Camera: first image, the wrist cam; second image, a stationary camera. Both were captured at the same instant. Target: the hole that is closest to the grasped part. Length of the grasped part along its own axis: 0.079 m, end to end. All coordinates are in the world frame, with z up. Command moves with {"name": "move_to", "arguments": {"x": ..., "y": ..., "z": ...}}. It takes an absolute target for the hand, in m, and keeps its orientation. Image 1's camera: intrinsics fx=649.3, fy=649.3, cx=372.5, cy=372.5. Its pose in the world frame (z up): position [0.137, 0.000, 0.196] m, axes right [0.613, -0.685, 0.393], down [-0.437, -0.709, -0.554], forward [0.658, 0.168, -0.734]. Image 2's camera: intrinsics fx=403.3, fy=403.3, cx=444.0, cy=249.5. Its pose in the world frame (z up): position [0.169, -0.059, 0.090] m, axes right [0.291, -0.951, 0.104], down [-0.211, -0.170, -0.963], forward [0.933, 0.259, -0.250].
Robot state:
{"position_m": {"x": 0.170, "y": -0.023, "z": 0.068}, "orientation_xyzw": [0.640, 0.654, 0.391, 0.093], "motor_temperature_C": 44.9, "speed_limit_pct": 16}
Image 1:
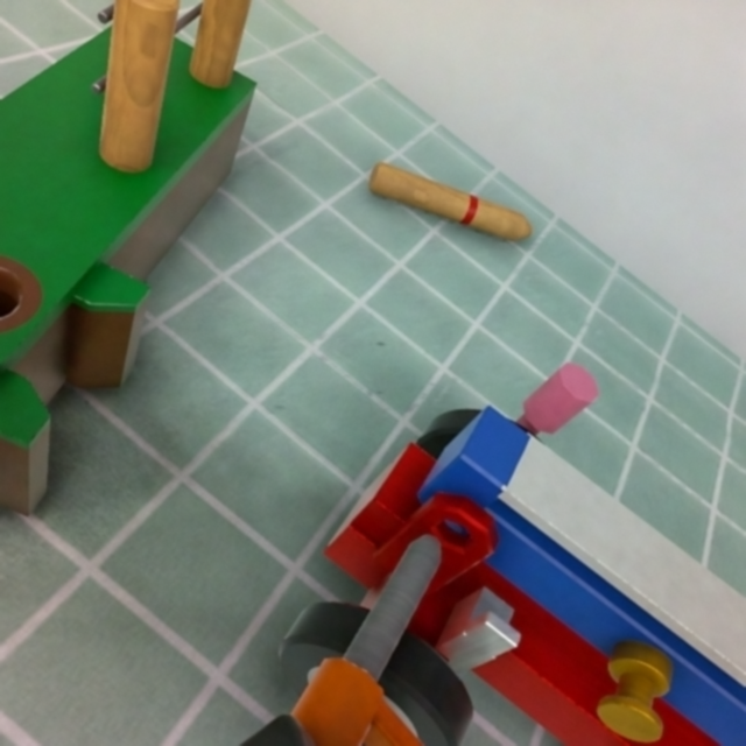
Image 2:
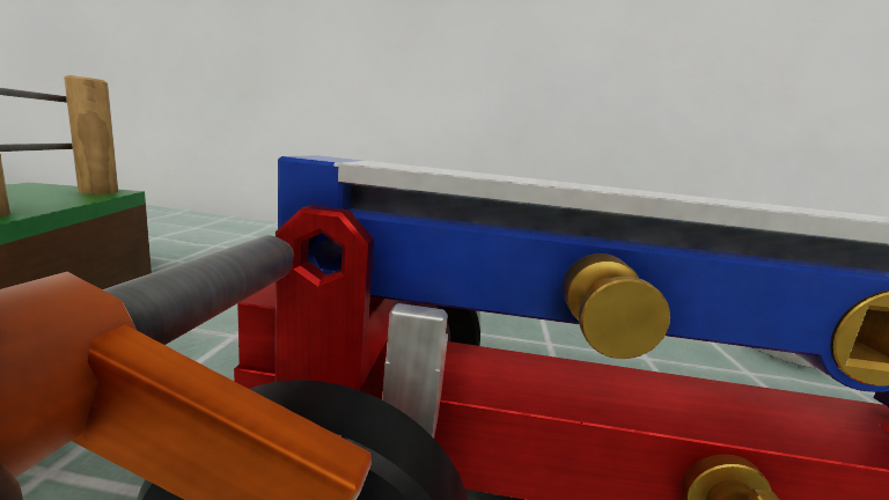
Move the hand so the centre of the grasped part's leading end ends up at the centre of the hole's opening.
{"name": "move_to", "arguments": {"x": 0.177, "y": -0.026, "z": 0.066}}
